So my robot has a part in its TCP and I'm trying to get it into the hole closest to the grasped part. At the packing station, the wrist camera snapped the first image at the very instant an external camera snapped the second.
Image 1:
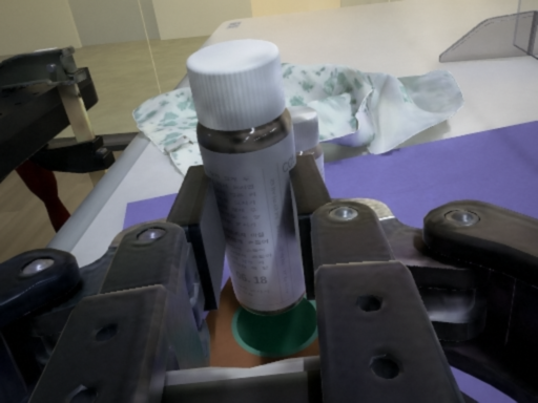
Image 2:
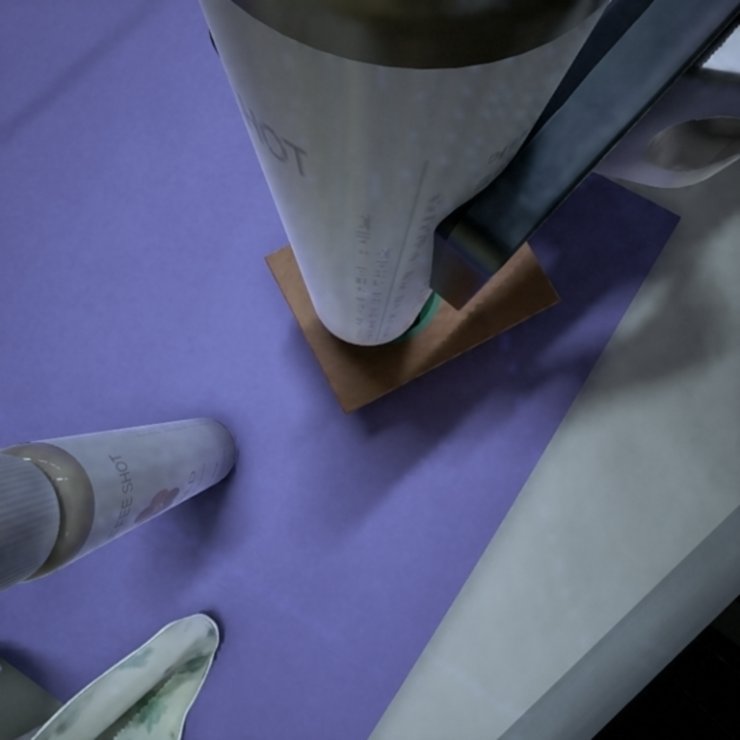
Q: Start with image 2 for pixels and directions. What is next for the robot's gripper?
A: Swing the part's top 5 deg to the left and 4 deg toward the viewer, pivoting on its leading end. Shift the part 3.9 mm to the right and 4.9 mm away from the viewer. Then slide it straight in.
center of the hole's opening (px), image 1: (276, 319)
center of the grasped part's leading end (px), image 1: (271, 289)
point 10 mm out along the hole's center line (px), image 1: (273, 297)
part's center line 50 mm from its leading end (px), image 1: (249, 159)
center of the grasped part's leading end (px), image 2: (366, 297)
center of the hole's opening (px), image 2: (382, 285)
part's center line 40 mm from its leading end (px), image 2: (379, 161)
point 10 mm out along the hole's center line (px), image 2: (383, 271)
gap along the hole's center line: 7.7 mm
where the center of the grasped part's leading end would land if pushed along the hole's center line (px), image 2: (368, 306)
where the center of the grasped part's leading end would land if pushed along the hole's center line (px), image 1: (273, 306)

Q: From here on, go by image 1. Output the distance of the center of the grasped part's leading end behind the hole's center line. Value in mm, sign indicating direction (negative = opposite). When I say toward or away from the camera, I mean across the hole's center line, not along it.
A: 6.3

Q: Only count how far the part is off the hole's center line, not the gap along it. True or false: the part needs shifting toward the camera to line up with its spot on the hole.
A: True
